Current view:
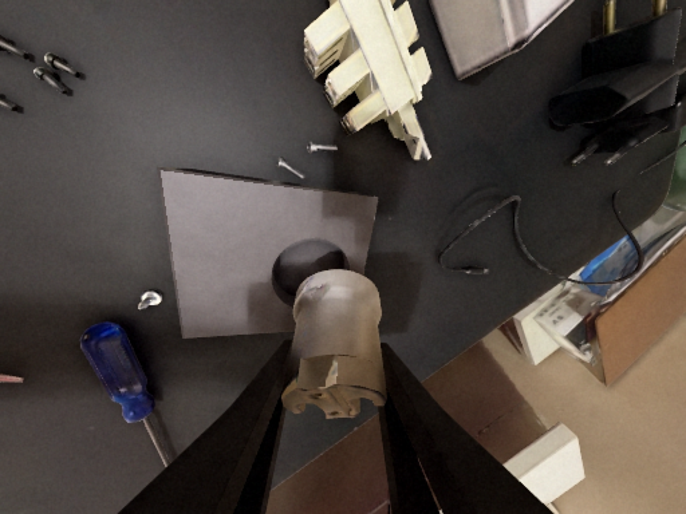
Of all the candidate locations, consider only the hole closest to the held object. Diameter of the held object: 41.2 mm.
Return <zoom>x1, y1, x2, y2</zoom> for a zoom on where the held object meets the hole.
<zoom>210, 180, 500, 470</zoom>
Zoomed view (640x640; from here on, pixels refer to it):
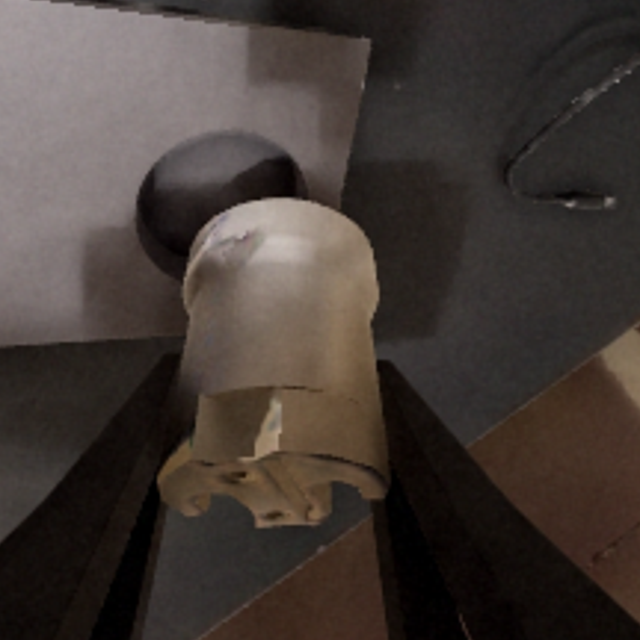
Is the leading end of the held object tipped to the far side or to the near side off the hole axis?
Near side
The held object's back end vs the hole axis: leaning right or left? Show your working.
Leading end at (281, 263)
30 mm back along its center line: (278, 399)
If it were straight, that would be at (325, 362)
The difference has a component of 56.7 px left
At about 5.98 px/mm, that's 56.7 / 5.98 = 9.5 mm
Its back end leans asin(9.5 / 30) = 18° that way, so its leading end points right
=> Left
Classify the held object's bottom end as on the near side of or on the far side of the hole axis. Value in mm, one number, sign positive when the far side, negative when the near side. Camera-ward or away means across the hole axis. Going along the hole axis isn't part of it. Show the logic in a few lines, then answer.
Leading end at (281, 263), hole at (226, 214)
Gap along the axis ≈ 12.8 mm
Pushed straight in, it lands at (269, 235)
Its miss has a component of 35.3 px to the far side
Scale that way ≈ 3.55 px/mm
Offset = 35.3 / 3.55 = 9.9 mm
=> 9.9
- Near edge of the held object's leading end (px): (252, 197)
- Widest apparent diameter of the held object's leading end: 182 px
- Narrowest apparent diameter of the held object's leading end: 121 px
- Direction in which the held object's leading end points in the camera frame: [0.00, -0.62, 0.78]
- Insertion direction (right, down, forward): [-0.26, -0.36, 0.89]
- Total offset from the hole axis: 12.7 mm
